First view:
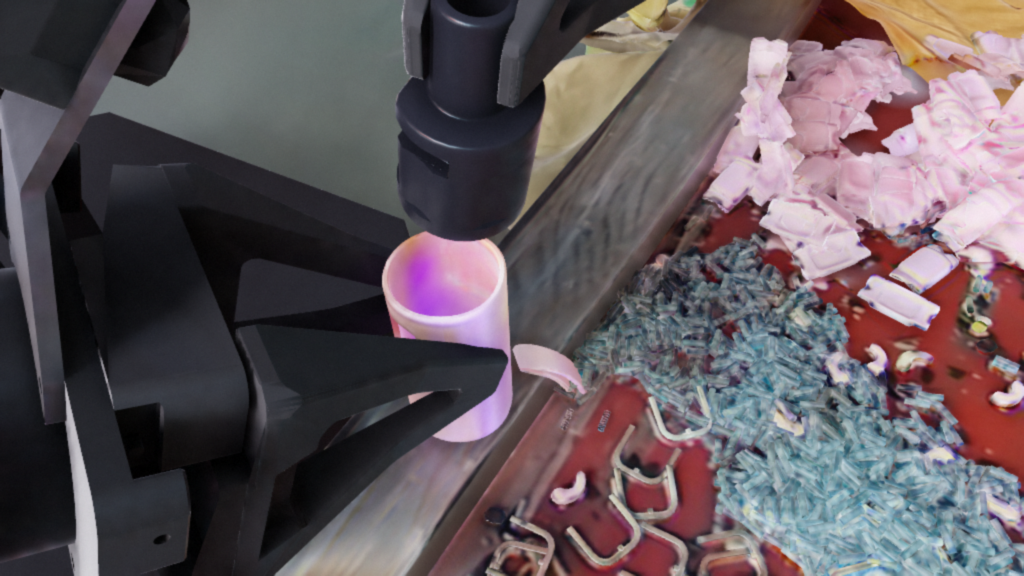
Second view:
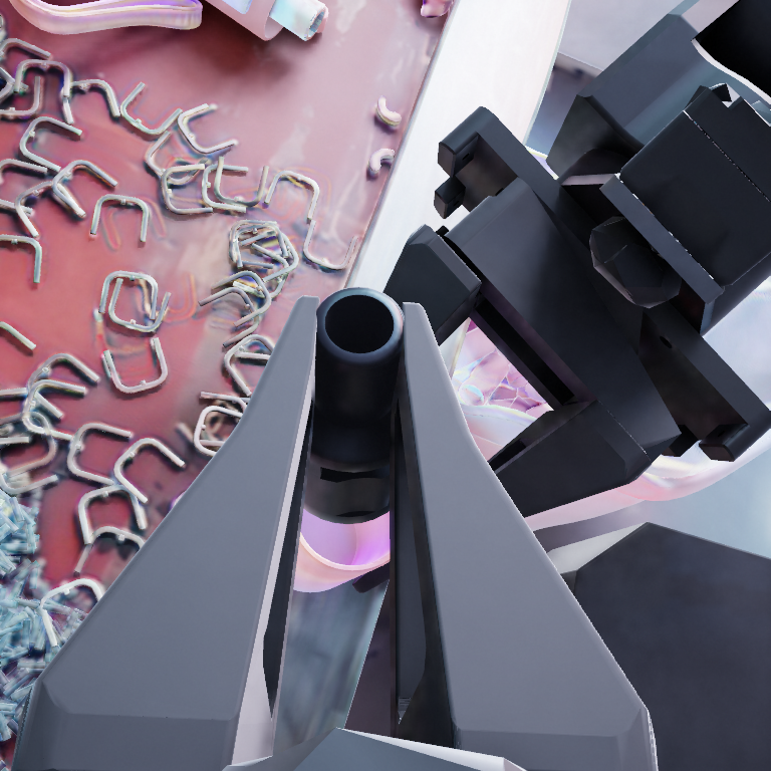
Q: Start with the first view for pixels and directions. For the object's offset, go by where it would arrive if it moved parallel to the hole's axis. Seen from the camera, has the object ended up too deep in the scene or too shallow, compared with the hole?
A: Too shallow
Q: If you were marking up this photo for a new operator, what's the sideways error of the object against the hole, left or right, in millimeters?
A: Right, 6.4 mm
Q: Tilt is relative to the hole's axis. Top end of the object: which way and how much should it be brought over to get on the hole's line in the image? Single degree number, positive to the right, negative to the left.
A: -6°
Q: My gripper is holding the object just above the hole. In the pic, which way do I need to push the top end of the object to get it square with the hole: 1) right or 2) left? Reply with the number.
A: 2
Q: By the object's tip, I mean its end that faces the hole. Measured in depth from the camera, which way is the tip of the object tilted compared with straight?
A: Away from the camera
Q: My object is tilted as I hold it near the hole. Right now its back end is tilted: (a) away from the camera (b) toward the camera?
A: b
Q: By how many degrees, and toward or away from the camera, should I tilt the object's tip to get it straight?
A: 13 degrees, toward the camera.
